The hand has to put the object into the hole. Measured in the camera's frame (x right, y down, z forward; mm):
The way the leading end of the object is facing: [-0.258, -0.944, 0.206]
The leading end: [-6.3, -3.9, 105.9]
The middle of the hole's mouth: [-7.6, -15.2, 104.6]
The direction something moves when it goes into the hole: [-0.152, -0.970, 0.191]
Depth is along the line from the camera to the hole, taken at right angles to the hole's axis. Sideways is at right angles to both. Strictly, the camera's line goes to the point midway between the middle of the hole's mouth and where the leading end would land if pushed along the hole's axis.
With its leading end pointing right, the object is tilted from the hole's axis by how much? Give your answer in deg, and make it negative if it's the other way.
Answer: -6
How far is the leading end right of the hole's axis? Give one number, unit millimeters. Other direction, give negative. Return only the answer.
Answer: 0
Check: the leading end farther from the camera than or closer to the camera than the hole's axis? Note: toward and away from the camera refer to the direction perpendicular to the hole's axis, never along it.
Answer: Farther
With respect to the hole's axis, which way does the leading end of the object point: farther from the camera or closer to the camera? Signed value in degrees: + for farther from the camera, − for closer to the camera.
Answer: +1
